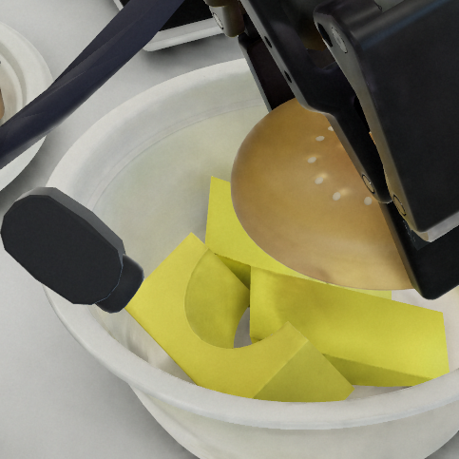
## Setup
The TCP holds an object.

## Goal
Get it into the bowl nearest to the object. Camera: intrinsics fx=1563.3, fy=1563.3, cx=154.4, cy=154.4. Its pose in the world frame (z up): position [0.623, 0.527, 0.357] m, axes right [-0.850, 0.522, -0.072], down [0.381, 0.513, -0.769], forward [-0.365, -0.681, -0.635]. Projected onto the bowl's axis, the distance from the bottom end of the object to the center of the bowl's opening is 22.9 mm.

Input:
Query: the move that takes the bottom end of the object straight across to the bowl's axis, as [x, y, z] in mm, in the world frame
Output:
[3.7, -26.0, 0.0]

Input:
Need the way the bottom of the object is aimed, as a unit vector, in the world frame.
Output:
[0.08, -0.02, -1.00]

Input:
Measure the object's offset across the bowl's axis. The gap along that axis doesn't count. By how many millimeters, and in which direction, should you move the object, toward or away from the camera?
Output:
18.6 mm away from the camera

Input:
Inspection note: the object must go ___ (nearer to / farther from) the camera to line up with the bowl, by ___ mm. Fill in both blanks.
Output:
Farther from, 18.6 mm

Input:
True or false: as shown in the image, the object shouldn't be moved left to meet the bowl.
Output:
False

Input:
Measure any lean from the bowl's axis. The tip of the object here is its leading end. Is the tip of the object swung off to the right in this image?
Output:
No.

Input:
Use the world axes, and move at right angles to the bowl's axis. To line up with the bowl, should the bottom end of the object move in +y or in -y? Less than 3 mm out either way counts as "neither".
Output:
-y

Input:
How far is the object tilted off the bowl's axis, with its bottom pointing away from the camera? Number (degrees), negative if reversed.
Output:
-2

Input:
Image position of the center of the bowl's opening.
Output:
[303, 213]

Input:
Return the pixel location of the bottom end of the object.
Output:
[372, 196]

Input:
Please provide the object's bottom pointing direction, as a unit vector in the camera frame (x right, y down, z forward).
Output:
[-0.01, 0.79, 0.62]

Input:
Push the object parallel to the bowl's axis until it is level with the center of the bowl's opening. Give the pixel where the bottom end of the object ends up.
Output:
[370, 259]
